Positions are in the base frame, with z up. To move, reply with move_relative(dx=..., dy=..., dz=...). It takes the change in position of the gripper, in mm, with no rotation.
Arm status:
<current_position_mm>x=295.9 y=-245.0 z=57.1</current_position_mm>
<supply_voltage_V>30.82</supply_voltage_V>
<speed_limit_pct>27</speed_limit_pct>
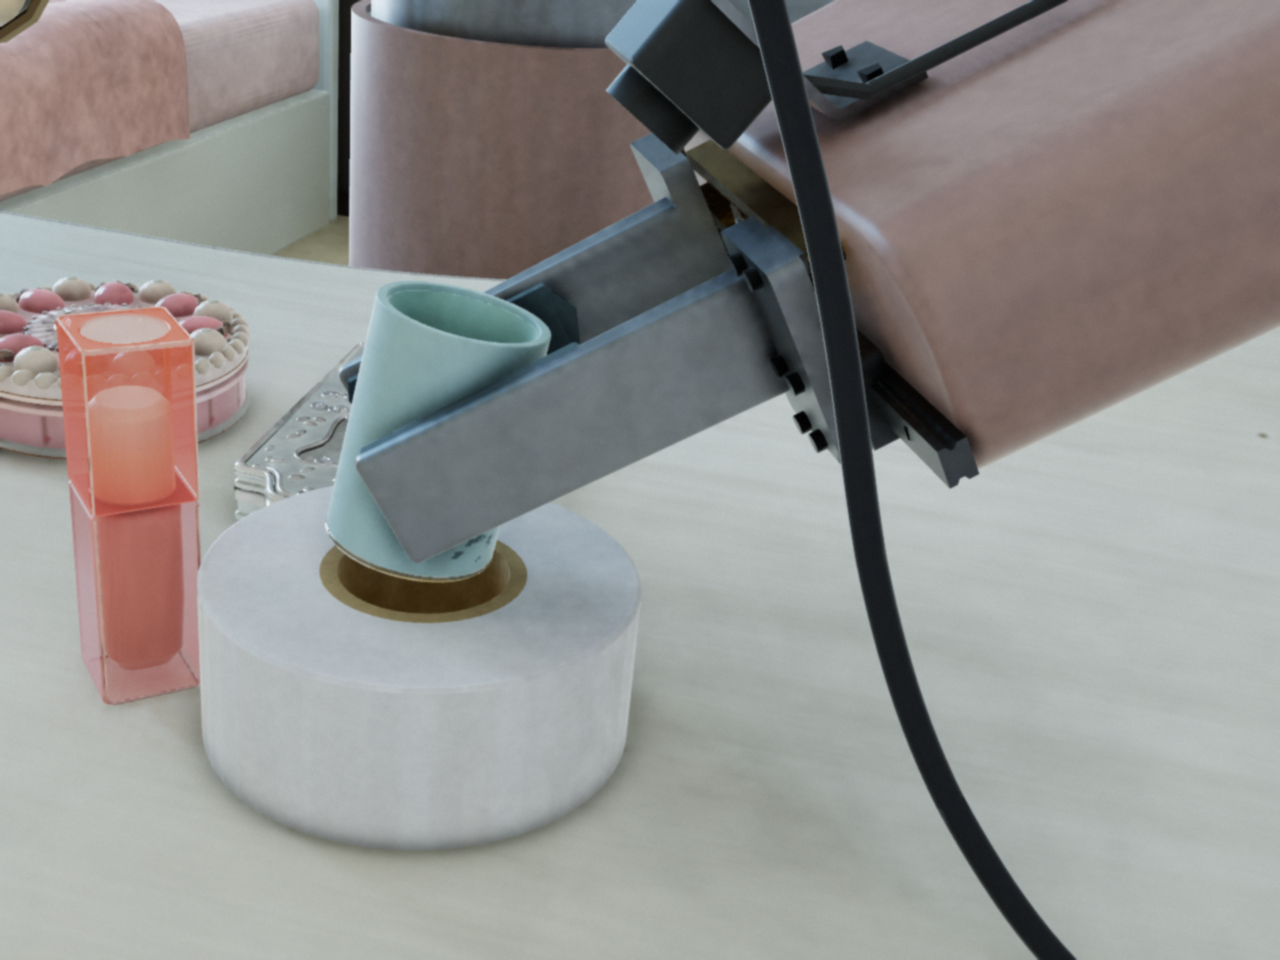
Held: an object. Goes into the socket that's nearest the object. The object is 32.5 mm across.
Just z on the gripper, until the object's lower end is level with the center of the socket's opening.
move_relative(dx=0.0, dy=0.0, dz=-5.8)

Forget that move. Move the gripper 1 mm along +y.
move_relative(dx=0.0, dy=1.0, dz=0.0)
